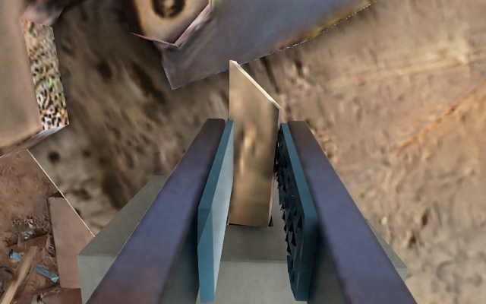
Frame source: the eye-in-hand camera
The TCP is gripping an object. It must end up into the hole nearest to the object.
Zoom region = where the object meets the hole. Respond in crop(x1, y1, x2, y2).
crop(150, 70, 380, 300)
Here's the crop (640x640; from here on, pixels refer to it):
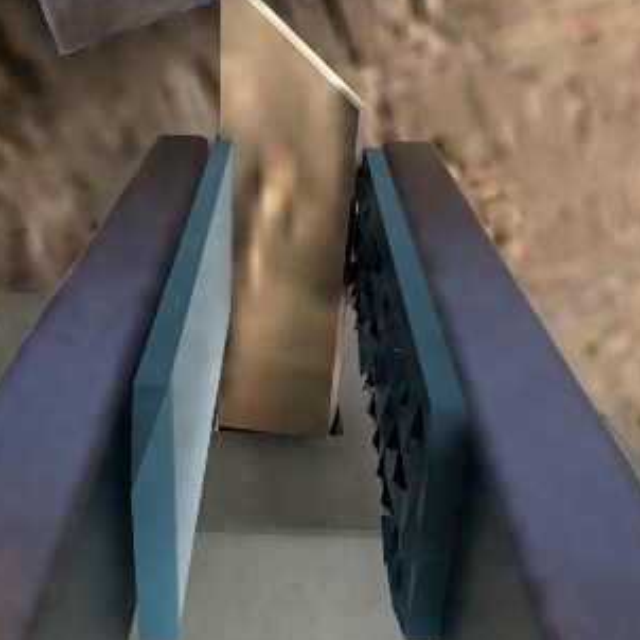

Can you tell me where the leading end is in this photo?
x=277, y=421

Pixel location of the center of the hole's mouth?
x=278, y=417

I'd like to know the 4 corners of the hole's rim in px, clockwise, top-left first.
x=218, y=400, x=338, y=405, x=343, y=435, x=214, y=431

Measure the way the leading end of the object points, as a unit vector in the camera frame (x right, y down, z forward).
[-0.04, 0.97, 0.24]

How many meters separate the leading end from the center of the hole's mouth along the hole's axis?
0.001 m

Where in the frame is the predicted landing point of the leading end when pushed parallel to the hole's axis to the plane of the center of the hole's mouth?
x=276, y=430

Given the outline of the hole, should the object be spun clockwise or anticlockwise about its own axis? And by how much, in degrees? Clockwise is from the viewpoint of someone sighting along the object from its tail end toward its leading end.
12.7° anticlockwise

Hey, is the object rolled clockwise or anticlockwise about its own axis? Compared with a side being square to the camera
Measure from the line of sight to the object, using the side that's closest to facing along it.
clockwise

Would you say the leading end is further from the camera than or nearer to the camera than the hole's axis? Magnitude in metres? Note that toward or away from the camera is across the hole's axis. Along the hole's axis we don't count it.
0.003 m nearer

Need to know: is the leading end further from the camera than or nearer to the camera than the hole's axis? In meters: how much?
0.003 m nearer

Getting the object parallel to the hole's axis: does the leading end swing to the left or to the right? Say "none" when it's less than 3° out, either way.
none

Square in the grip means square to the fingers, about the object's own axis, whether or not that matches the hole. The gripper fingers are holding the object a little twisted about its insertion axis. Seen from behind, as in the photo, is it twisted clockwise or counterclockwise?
Clockwise

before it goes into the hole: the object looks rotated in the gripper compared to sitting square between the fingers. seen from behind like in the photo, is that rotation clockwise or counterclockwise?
clockwise
